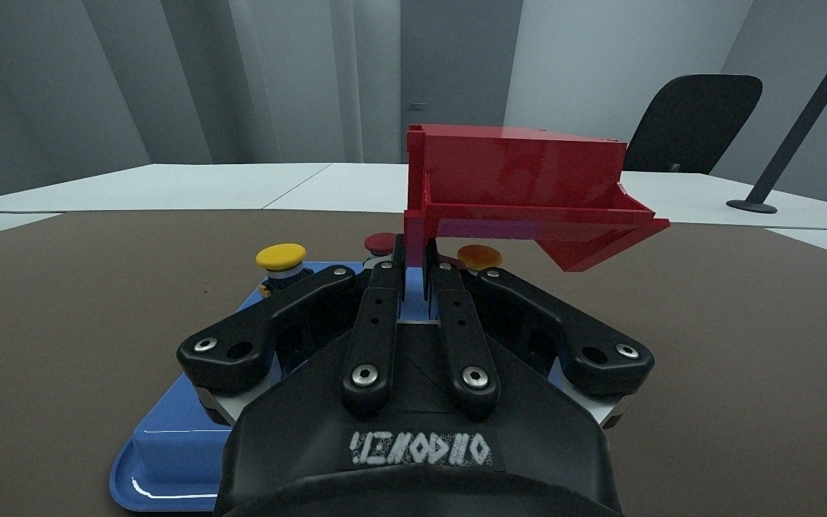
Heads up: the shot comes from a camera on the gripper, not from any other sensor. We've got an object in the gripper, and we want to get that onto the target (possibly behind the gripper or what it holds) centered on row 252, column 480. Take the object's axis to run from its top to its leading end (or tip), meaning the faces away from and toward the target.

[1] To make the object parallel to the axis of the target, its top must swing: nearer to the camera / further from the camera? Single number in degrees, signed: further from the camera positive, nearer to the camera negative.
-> -0.7

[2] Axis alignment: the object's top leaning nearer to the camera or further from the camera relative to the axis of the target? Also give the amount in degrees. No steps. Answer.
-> 0.7° further

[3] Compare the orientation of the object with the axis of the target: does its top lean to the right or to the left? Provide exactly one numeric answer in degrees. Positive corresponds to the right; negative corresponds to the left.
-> 0.8

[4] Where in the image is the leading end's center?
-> (472, 227)

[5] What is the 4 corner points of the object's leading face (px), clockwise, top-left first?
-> (408, 200), (510, 204), (583, 273), (404, 268)

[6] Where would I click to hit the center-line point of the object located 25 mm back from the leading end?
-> (476, 198)

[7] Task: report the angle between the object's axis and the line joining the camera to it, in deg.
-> 69.1

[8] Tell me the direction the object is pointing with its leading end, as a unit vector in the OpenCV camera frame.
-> [-0.04, 0.88, 0.48]

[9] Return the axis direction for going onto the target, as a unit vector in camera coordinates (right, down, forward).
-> [-0.02, 0.87, 0.48]

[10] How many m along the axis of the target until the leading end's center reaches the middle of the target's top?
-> 0.023 m

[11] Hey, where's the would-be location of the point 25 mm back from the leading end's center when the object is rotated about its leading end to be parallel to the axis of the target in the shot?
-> (475, 198)

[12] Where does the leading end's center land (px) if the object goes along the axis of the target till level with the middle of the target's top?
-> (469, 250)
